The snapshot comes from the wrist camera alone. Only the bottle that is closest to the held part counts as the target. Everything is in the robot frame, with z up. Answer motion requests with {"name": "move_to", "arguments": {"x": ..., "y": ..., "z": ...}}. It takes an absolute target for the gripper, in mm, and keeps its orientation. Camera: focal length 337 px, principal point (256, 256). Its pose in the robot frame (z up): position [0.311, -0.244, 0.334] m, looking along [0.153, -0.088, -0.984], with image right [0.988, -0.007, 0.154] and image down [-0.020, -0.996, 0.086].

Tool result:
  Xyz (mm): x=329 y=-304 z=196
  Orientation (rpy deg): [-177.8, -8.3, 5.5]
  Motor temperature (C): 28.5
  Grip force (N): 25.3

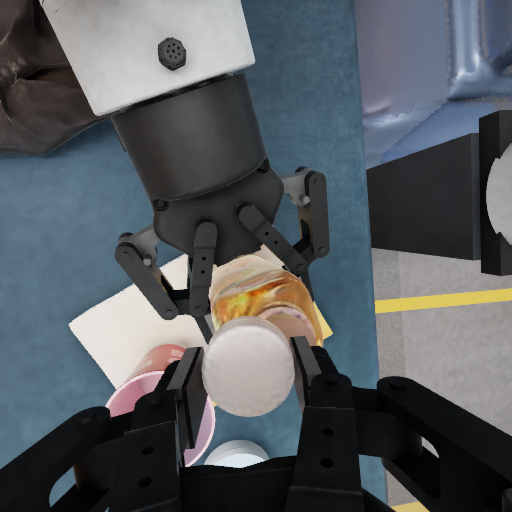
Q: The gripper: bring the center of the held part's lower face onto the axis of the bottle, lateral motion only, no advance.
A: {"name": "move_to", "arguments": {"x": 348, "y": -305, "z": 196}}

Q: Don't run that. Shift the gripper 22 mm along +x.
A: {"name": "move_to", "arguments": {"x": 351, "y": -304, "z": 196}}
